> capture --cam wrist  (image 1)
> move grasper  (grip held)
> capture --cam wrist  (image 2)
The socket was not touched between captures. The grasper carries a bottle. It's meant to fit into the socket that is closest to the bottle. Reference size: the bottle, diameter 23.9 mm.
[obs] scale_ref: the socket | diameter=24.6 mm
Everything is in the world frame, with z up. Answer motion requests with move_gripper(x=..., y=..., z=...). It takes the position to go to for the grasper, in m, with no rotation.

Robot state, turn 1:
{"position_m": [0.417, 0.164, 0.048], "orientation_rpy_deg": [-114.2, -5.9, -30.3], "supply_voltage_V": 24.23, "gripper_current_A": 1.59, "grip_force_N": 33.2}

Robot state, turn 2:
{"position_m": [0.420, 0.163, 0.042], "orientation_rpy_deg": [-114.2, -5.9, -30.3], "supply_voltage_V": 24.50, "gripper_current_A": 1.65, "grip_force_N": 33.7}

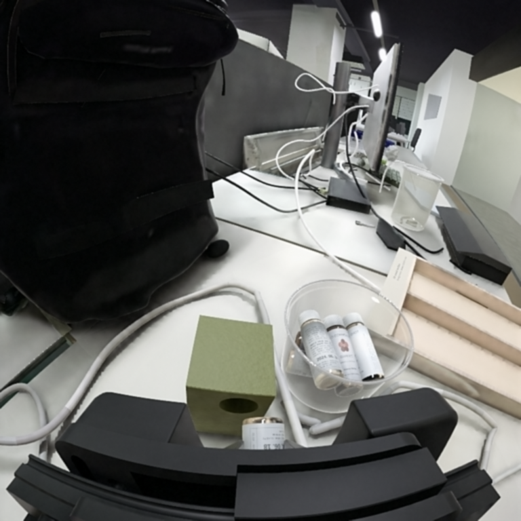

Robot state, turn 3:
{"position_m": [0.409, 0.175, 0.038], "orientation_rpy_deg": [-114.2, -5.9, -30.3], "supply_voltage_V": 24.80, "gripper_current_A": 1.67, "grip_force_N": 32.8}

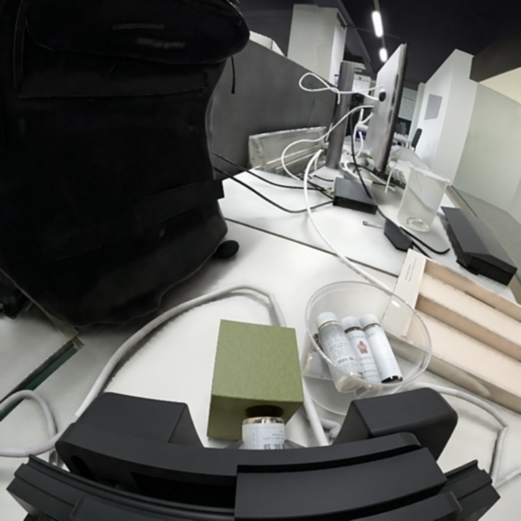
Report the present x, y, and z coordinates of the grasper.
[0.409, 0.175, 0.038]
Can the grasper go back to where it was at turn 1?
move_gripper(x=0.417, y=0.164, z=0.048)
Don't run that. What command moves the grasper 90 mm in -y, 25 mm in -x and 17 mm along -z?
move_gripper(x=0.384, y=0.085, z=0.021)
